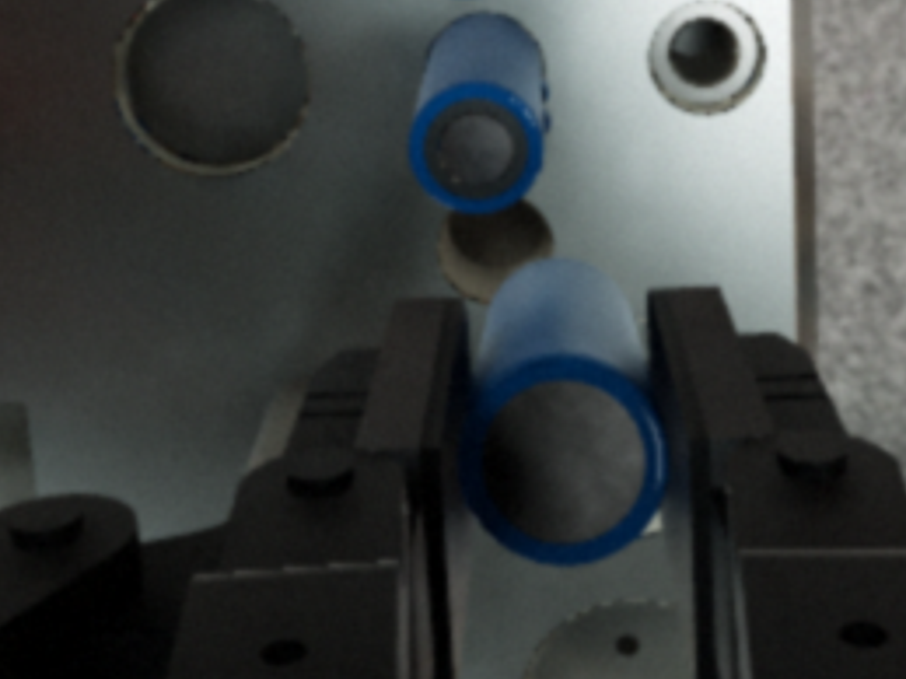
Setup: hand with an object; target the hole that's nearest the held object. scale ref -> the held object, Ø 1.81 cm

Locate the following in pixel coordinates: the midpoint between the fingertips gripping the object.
x=561, y=416
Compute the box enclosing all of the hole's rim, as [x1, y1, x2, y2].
[439, 195, 550, 301]
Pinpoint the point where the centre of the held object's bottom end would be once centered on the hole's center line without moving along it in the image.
x=489, y=417
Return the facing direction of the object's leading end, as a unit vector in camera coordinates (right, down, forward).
[0.05, 0.00, 1.00]
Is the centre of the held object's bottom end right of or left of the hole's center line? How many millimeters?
Right, 9 mm
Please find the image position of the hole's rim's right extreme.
x=552, y=247
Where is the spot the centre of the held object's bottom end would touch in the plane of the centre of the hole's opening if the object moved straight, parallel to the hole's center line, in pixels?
x=548, y=180
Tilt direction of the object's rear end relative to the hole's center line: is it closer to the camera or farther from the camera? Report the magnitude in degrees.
Closer, 11 degrees
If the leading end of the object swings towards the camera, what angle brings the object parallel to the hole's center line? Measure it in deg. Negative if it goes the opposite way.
11
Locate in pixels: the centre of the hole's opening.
x=495, y=248
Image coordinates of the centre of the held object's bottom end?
x=559, y=329
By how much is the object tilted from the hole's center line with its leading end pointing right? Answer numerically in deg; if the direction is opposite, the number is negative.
1
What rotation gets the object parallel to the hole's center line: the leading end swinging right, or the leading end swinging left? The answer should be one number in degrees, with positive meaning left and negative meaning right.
1
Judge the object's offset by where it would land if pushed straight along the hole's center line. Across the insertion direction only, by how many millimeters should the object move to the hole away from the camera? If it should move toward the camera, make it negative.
+11 mm
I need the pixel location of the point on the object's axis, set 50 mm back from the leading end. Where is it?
x=562, y=424
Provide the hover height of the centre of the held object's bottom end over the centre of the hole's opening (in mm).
66 mm
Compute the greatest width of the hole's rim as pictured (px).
113 px
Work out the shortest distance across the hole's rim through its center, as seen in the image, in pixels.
106 px
